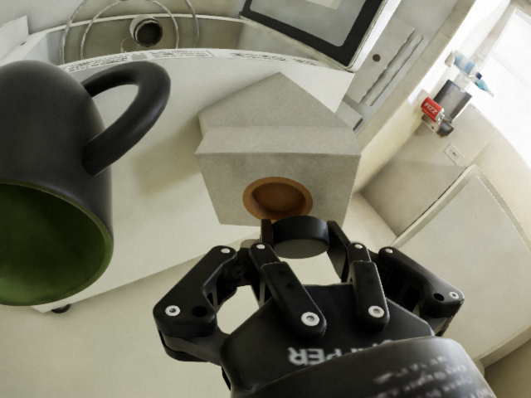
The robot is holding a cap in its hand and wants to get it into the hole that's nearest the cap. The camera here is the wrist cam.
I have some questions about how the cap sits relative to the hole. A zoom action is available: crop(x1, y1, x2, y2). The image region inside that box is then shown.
crop(230, 150, 370, 290)
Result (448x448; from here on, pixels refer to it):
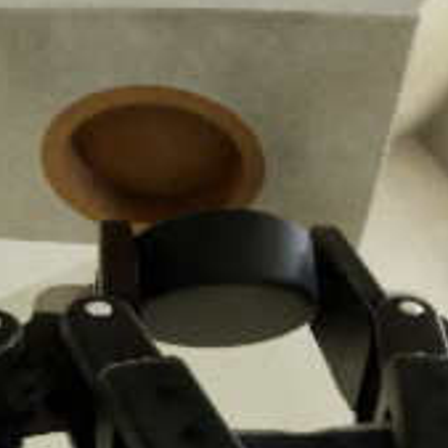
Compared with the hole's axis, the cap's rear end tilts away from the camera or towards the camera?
away
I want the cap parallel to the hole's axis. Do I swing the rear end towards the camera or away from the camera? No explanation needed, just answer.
towards
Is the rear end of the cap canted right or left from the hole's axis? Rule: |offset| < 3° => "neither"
right
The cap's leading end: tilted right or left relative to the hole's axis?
left
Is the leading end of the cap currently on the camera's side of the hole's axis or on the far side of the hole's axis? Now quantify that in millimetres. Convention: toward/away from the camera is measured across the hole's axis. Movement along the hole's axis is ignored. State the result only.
far side, 6.4 mm
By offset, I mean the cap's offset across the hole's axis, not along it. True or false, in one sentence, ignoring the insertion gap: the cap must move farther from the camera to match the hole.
False, it must not move farther from the camera.
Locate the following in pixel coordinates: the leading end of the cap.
(218, 250)
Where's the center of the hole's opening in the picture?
(152, 169)
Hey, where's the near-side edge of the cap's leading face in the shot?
(228, 204)
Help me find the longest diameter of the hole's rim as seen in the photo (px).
182 px
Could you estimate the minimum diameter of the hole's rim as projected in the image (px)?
121 px
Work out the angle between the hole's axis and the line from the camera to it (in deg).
49°
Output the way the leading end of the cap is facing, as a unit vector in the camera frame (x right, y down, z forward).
[0.02, -0.84, 0.55]
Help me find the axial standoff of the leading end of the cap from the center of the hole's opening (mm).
17.7 mm
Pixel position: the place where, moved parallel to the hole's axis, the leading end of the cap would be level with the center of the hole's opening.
(220, 191)
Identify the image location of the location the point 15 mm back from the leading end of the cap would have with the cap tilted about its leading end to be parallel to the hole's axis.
(216, 306)
